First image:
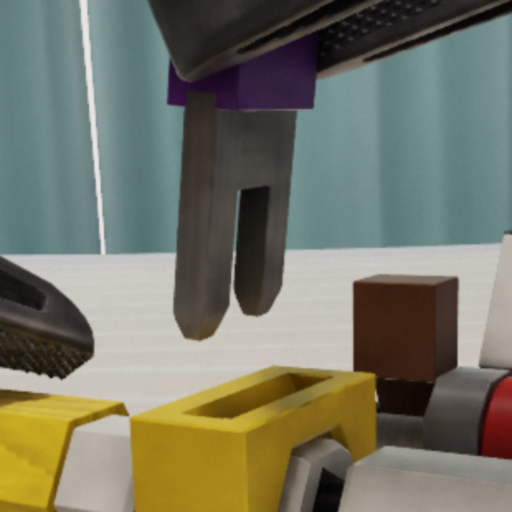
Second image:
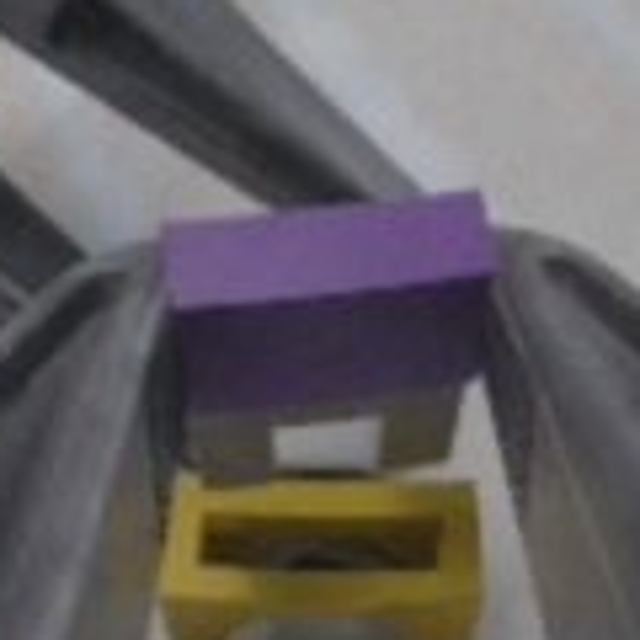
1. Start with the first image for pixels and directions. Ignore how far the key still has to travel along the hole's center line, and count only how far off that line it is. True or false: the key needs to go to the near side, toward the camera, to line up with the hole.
True

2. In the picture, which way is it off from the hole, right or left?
left

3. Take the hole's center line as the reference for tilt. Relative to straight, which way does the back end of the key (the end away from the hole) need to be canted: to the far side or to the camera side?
Far side

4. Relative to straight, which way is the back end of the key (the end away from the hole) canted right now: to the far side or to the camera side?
Camera side

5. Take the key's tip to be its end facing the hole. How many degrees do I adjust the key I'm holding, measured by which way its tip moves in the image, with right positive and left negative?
6.1°

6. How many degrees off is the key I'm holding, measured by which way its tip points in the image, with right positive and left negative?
-6.1°

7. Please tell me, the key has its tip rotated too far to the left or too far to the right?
Too far to the left.
